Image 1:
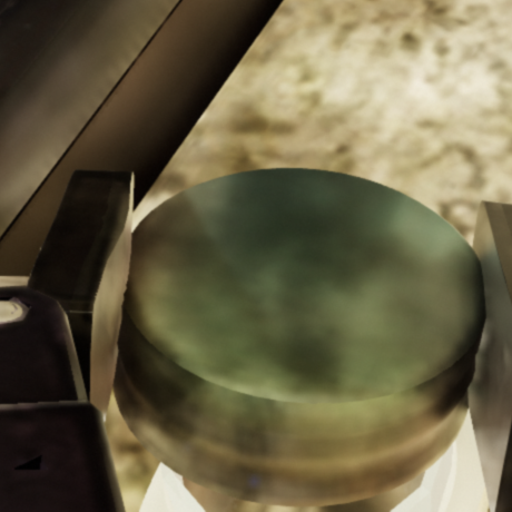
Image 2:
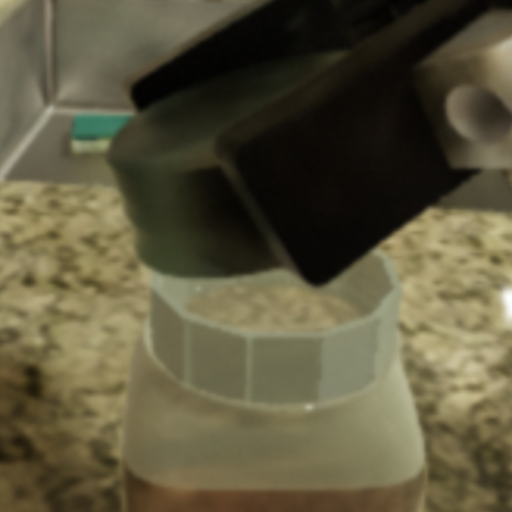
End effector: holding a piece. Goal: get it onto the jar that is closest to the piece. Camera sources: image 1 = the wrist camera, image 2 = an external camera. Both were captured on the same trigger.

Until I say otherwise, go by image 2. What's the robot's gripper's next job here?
Tilt the piece's top 19° right, pivoting on its lower end. Then push it straight on.

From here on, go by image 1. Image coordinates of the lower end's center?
[291, 369]

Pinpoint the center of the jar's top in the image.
[301, 415]

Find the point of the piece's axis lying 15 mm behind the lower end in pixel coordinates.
[302, 273]

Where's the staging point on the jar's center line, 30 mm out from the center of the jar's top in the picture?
[280, 283]

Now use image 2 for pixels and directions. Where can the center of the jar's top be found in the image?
[275, 272]

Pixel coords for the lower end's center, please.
[279, 203]

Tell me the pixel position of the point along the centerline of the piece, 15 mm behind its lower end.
[252, 109]

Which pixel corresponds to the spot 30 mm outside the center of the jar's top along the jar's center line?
[287, 83]

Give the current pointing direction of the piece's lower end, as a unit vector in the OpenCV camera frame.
[0.21, 0.89, 0.40]

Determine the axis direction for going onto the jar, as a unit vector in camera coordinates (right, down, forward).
[-0.12, 0.91, 0.39]

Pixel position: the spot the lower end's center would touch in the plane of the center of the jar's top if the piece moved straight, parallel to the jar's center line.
[275, 272]

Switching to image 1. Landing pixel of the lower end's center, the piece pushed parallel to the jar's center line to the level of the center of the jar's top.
[299, 415]

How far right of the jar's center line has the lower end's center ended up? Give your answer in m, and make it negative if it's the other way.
-0.0002
